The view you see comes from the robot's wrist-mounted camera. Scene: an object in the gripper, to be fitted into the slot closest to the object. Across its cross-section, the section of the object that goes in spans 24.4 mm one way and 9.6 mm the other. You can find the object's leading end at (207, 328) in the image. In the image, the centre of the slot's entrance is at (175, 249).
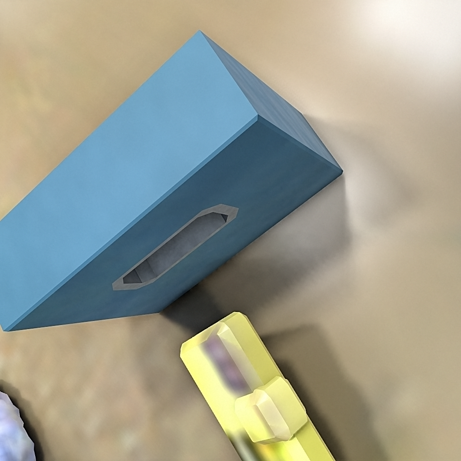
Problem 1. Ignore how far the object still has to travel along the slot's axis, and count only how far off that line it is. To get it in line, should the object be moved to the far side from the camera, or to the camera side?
To the camera side, 11 mm.
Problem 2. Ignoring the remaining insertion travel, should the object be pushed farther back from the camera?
No.
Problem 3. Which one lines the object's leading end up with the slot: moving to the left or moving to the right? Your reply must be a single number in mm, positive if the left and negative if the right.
-3
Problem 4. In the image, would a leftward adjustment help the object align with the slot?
No
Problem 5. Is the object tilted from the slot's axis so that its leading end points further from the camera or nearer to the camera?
nearer
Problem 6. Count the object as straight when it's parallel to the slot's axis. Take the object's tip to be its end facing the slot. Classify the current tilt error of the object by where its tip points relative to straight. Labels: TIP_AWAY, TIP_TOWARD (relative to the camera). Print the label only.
TIP_TOWARD
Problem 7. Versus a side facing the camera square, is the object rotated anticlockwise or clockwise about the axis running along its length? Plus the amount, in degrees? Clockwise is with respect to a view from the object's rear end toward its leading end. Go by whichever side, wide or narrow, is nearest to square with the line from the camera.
clockwise, 33 degrees
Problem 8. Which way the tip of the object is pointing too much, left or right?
It points too much to the left.
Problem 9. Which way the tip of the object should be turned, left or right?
It should be turned to the right.
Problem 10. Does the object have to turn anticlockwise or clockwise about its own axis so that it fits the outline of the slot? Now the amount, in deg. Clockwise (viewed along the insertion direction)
clockwise, 30 degrees
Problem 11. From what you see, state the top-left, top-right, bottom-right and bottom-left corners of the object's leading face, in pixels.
(174, 348), (197, 333), (242, 306), (218, 322)
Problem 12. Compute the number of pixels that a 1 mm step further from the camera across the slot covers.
1.4
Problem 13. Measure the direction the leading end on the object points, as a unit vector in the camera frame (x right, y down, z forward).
[-0.53, -0.84, 0.12]
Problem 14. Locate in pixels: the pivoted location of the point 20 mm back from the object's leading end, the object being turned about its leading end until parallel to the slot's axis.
(248, 402)
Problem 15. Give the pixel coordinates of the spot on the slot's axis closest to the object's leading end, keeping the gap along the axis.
(212, 314)
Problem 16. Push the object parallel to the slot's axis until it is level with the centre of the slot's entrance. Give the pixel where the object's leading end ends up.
(172, 267)
